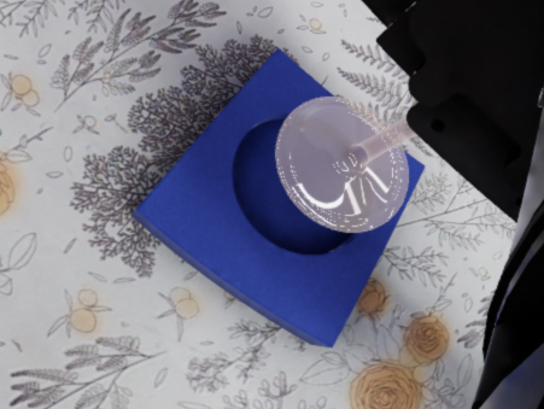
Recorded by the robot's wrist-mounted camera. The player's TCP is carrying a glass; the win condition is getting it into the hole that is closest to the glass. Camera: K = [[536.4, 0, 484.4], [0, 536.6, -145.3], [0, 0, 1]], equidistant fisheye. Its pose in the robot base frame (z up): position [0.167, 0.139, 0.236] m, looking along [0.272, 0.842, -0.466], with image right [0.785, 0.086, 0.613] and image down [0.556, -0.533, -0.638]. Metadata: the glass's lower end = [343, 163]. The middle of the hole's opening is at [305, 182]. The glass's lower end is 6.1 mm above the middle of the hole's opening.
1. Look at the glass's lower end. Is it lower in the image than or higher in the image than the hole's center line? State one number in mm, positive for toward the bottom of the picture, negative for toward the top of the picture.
-13.7
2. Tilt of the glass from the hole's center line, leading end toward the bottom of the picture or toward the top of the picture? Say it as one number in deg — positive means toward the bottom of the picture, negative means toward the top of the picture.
0.3
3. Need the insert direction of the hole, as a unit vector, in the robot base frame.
[0.00, 0.00, -1.00]
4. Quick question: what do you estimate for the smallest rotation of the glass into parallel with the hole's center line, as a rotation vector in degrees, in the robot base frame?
[0, 0, 0]
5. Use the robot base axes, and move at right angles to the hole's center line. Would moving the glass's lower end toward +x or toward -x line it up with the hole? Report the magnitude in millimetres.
13.5 mm -x
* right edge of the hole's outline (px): [372, 202]
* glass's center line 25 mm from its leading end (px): [367, 150]
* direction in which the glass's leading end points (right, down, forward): [-0.61, 0.64, 0.46]
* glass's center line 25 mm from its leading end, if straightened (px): [367, 151]
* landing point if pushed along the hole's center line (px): [338, 166]
